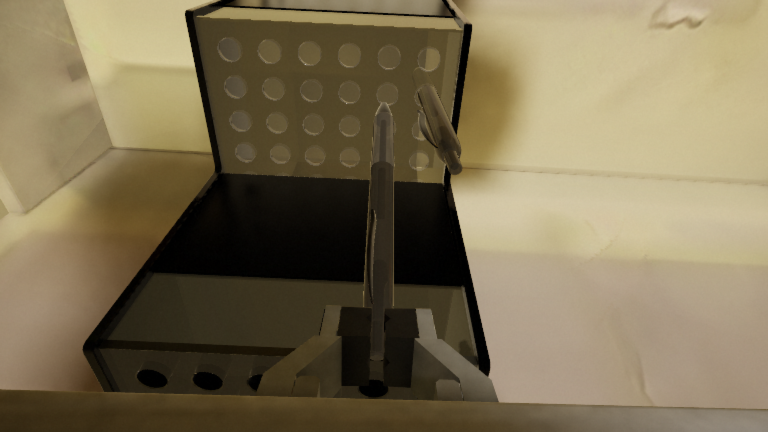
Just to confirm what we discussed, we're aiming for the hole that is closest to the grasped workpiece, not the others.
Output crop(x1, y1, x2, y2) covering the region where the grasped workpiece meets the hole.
crop(330, 50, 430, 150)
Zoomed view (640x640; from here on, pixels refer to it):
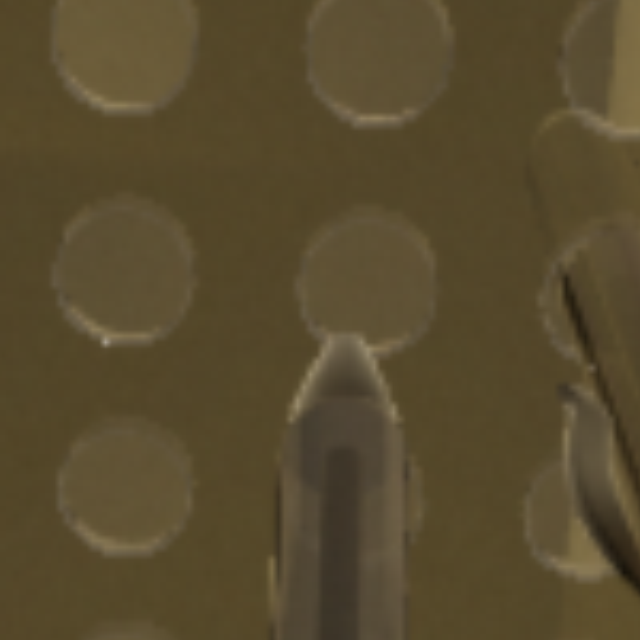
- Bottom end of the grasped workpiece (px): (346, 346)
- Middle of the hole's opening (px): (367, 289)
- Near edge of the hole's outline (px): (372, 224)
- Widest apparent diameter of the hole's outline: 130 px
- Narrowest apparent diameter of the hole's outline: 127 px
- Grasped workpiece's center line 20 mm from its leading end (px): (342, 483)
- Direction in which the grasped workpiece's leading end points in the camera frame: [0.02, -0.72, 0.69]
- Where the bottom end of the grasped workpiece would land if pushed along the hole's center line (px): (347, 335)
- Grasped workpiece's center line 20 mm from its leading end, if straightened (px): (339, 435)
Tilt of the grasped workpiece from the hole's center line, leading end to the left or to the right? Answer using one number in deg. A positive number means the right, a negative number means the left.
-1
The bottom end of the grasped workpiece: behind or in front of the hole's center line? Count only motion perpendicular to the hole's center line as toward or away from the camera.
Behind
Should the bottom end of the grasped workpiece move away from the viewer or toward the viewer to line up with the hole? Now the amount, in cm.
0.41 cm toward
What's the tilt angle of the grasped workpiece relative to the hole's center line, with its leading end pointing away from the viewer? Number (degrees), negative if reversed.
-12
